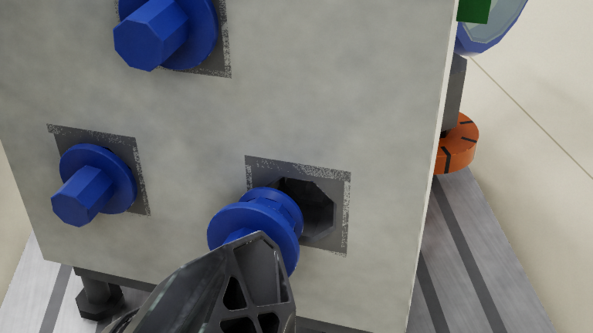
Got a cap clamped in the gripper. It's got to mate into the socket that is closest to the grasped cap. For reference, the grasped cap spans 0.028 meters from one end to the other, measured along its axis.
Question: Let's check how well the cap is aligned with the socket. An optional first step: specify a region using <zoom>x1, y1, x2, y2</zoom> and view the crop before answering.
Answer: <zoom>190, 123, 400, 333</zoom>
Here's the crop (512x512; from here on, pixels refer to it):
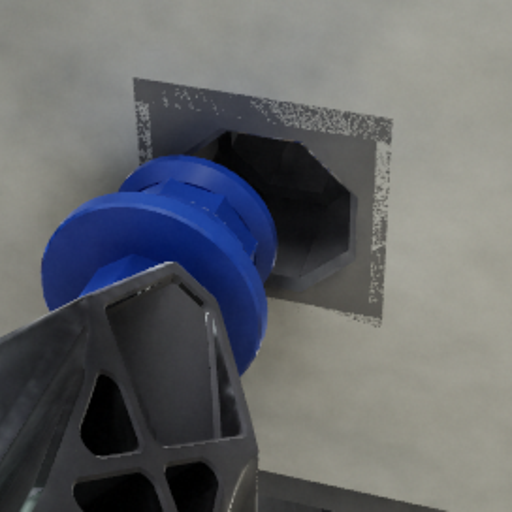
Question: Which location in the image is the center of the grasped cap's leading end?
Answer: (201, 219)
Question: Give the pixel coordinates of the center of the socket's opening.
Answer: (261, 212)
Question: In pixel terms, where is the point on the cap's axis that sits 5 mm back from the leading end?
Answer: (185, 245)
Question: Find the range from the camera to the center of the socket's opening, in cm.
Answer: 15.4 cm
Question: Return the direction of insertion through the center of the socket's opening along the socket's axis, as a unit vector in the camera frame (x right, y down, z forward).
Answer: [0.28, -0.56, 0.78]
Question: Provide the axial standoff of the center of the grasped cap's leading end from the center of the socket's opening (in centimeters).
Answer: 0.25 cm
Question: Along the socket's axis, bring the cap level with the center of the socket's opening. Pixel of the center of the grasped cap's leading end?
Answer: (209, 205)
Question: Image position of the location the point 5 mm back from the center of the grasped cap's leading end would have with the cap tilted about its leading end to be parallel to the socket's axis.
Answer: (186, 249)
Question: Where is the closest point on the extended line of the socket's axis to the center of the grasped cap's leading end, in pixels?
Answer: (255, 227)
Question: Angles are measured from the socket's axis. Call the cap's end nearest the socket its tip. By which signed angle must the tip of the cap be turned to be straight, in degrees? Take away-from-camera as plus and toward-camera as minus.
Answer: -5°
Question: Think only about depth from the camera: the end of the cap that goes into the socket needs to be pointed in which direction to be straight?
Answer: Toward the camera
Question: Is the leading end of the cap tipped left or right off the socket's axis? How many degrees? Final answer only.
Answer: right, 4°
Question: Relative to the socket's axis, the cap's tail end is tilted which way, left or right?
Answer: left
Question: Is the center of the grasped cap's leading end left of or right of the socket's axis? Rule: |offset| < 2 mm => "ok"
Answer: left
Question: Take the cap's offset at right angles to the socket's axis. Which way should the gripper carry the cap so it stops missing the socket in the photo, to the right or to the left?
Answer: It should carry it to the right.
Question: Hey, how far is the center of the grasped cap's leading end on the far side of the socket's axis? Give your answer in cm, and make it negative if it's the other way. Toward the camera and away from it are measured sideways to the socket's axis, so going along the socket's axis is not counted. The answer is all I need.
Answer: +0.23
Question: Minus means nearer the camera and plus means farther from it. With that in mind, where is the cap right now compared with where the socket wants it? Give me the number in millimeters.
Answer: +2.3 mm
